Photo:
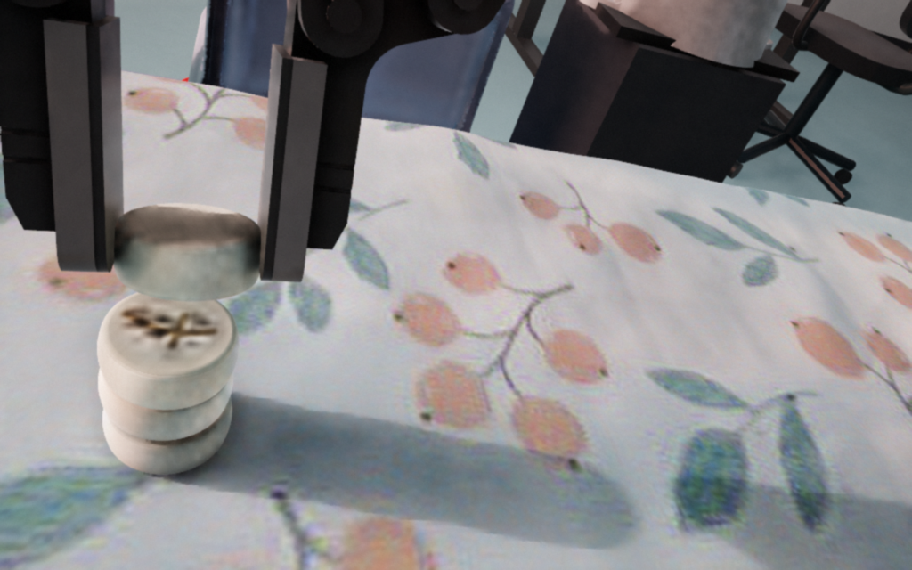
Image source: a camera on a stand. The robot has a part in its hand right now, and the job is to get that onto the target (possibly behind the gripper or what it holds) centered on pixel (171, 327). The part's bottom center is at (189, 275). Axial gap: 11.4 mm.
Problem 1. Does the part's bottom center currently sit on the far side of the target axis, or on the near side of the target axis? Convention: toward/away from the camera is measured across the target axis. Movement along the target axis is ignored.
Far side
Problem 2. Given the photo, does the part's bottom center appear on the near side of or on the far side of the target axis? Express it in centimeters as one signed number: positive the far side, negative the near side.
0.21
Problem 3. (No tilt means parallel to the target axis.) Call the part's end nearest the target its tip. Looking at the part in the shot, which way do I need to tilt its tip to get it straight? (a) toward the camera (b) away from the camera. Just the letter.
b
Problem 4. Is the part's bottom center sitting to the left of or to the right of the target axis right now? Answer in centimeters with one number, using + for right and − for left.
0.24
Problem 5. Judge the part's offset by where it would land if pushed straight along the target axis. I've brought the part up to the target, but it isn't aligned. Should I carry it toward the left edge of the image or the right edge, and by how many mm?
The left edge, 2.4 mm
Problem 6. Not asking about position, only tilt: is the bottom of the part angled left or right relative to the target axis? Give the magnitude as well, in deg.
2.3 degrees right
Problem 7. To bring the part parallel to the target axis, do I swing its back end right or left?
Right
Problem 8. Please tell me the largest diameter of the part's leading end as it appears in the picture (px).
144
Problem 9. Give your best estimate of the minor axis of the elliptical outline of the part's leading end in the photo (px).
53
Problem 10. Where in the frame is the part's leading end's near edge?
(187, 304)
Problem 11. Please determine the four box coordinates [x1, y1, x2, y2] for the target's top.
[100, 284, 238, 377]
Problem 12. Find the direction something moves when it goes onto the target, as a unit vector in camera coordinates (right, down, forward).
[-0.30, 0.73, 0.61]
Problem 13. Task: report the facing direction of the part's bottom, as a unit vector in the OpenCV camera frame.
[-0.17, 0.91, 0.37]
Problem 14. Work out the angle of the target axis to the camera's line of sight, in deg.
44.0
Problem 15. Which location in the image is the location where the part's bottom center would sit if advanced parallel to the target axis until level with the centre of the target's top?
(186, 320)
